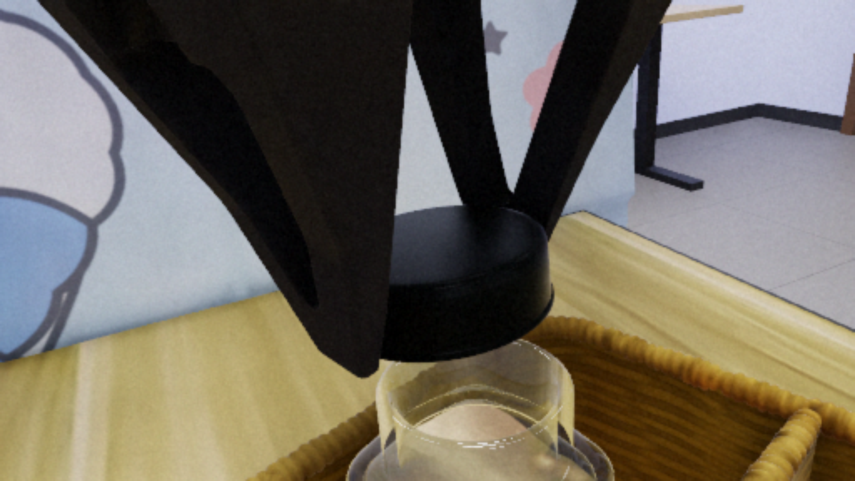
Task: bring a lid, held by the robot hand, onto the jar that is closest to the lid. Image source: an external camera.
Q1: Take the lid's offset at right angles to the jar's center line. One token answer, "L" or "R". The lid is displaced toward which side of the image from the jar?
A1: L
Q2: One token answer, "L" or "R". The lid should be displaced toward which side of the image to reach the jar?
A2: R
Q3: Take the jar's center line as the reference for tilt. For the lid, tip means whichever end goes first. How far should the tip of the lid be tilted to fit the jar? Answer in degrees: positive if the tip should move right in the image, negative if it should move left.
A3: -4°
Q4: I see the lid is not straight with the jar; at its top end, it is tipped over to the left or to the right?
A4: It is tipped to the left.
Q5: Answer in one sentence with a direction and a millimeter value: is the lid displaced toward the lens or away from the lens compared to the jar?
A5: It is displaced 10 mm away from the lens.
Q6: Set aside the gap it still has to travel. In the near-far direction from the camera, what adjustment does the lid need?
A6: Move it nearer the camera.
